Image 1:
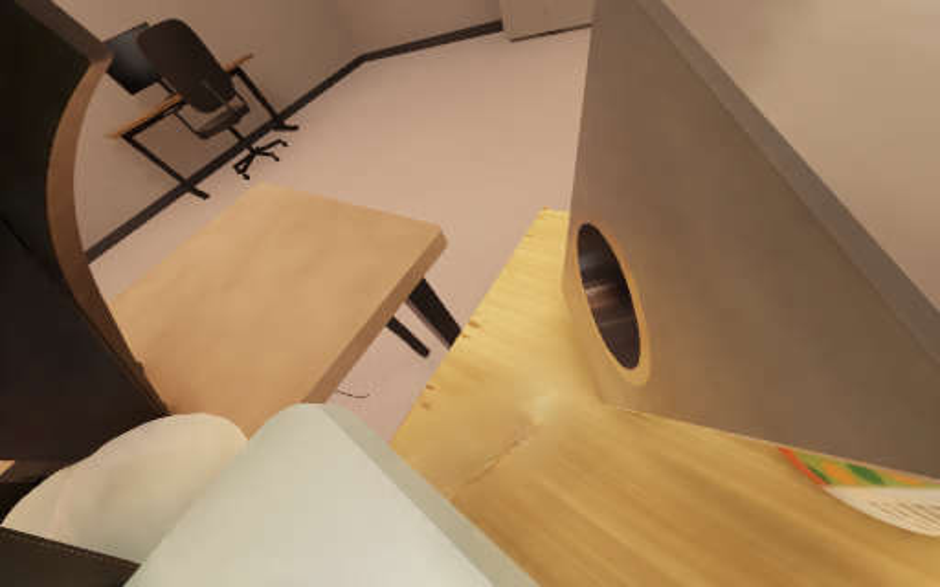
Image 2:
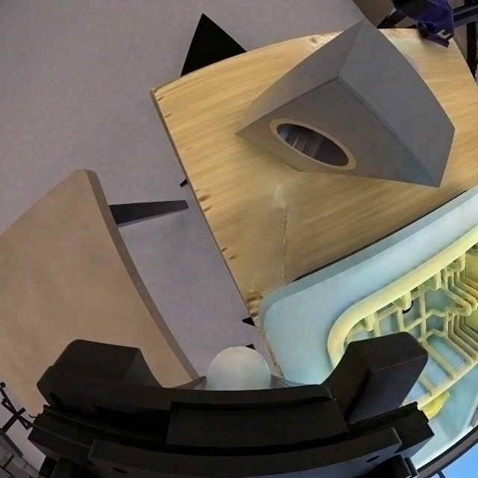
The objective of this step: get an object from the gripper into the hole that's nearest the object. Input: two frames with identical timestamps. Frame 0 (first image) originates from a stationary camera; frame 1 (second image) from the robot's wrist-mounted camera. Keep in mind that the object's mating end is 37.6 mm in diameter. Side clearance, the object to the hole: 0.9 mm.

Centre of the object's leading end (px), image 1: (216, 446)
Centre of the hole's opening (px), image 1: (602, 295)
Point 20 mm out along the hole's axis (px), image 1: (528, 314)
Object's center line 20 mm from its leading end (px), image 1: (162, 488)
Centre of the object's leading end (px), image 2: (241, 355)
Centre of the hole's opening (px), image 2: (312, 145)
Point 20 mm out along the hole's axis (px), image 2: (294, 180)
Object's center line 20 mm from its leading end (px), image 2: (239, 377)
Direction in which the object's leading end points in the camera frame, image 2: [0.05, -0.96, -0.27]
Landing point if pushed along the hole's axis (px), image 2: (346, 164)
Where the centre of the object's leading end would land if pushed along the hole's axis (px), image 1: (639, 357)
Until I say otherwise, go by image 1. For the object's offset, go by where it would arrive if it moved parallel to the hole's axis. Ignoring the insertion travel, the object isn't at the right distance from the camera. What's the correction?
Move it farther from the camera.
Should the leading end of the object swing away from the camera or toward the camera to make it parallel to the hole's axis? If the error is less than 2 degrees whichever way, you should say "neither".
Toward
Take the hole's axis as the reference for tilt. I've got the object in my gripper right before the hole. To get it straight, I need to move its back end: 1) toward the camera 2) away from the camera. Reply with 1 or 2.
2
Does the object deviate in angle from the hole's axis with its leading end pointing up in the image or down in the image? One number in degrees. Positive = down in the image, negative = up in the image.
-24
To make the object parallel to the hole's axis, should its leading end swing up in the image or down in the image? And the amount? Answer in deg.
24 degrees down
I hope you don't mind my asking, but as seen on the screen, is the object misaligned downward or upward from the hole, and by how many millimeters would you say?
Downward, 15.8 mm
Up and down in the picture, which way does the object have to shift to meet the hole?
Up
